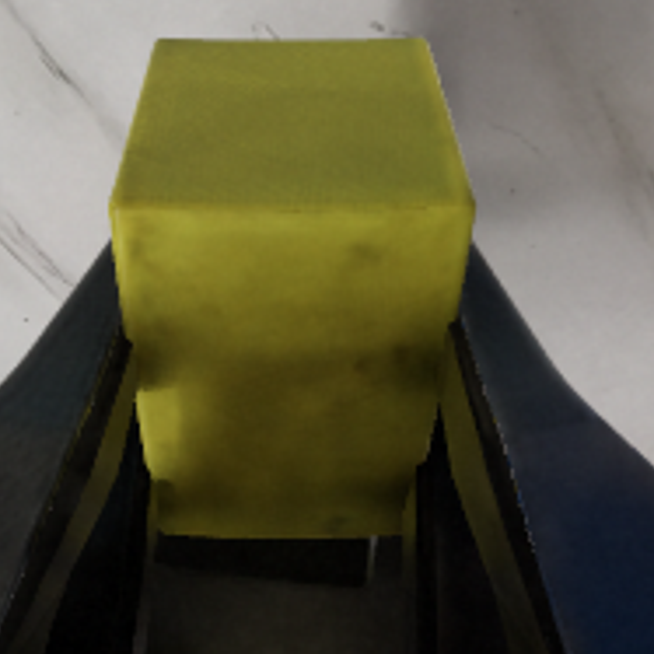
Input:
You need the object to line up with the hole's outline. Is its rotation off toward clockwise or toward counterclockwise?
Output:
It's off toward counterclockwise.
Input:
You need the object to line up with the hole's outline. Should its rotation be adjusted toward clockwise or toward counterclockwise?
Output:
It should be adjusted toward clockwise.
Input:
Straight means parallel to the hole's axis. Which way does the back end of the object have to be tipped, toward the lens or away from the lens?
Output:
Toward the lens
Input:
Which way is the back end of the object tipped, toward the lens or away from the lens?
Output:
Away from the lens
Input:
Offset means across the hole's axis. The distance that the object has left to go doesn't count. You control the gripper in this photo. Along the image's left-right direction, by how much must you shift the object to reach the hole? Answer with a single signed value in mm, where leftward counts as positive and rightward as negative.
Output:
+2.9 mm
